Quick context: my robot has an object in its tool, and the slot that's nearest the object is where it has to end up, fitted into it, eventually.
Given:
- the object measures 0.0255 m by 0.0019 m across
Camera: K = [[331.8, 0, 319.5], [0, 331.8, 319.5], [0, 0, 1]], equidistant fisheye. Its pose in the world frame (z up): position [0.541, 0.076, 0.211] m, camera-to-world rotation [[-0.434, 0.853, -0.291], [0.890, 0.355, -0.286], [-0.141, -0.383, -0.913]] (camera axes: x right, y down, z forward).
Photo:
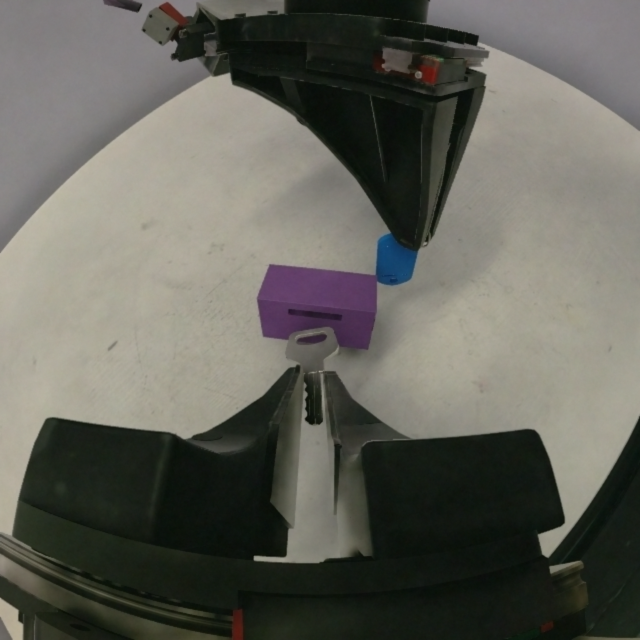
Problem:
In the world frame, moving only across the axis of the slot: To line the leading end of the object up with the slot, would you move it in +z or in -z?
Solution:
-z
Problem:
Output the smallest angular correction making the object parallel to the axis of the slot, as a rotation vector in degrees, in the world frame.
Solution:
[3, 1, -9]
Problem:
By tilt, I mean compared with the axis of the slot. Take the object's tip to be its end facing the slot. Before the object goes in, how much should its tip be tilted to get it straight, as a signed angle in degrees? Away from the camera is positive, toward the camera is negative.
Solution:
-2°
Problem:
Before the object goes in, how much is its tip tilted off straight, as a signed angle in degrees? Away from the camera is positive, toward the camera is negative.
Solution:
+2°
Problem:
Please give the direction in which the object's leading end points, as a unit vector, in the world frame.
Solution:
[-0.81, -0.49, -0.33]
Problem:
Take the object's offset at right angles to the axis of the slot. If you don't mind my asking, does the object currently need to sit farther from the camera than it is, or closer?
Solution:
farther
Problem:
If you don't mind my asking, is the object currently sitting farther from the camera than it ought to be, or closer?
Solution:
closer
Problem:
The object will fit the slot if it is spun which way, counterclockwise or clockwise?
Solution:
clockwise
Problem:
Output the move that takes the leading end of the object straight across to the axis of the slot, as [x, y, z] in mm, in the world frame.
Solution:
[0.7, 0.1, -1.9]
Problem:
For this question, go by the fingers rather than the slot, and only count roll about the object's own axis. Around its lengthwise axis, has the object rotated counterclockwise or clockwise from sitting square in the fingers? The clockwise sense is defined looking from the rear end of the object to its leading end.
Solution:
counterclockwise
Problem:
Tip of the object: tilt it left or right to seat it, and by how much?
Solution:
Right by 9°
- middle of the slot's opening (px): (314, 314)
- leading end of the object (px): (311, 330)
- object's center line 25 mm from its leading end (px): (312, 373)
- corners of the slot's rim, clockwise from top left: (288, 308), (342, 314), (341, 320), (288, 314)
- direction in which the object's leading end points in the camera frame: [-0.03, -0.74, 0.68]
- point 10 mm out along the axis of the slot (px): (312, 329)
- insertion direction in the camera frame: [0.13, -0.74, 0.66]
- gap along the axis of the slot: 12.4 mm
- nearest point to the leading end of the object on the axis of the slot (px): (311, 333)
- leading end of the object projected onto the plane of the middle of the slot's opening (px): (314, 312)
